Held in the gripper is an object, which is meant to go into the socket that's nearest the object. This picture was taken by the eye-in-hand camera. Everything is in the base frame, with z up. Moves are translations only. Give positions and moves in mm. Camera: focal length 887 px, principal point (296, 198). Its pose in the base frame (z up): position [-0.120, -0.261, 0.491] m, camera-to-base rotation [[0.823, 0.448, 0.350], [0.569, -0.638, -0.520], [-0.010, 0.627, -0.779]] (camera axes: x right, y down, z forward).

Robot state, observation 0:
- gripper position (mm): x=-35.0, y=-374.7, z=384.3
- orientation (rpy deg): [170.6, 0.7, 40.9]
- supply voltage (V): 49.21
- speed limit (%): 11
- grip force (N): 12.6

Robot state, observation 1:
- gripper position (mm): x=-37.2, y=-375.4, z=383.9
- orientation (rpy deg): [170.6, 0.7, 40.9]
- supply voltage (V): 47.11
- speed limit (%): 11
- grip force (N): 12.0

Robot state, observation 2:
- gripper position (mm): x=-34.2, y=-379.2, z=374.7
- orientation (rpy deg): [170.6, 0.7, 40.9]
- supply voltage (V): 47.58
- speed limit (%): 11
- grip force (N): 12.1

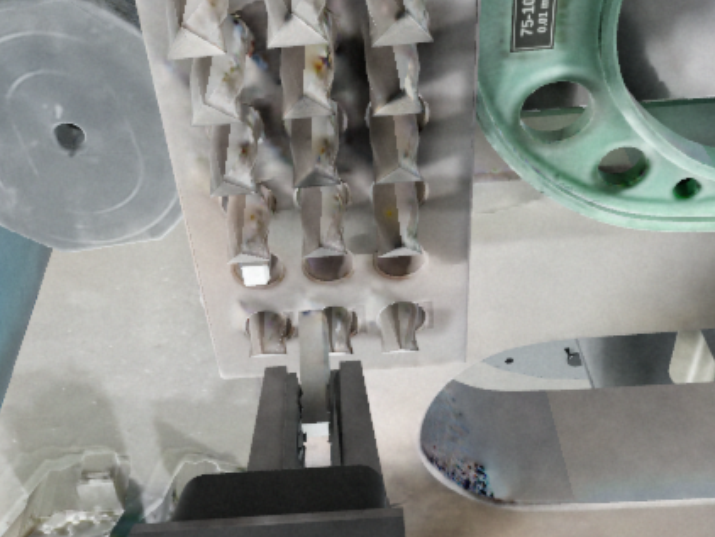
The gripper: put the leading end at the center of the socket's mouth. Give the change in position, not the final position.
x=4.2, y=0.6, z=-18.7
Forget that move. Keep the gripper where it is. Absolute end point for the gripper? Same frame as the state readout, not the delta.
x=-34.2, y=-379.2, z=374.7
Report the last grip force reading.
12.1 N
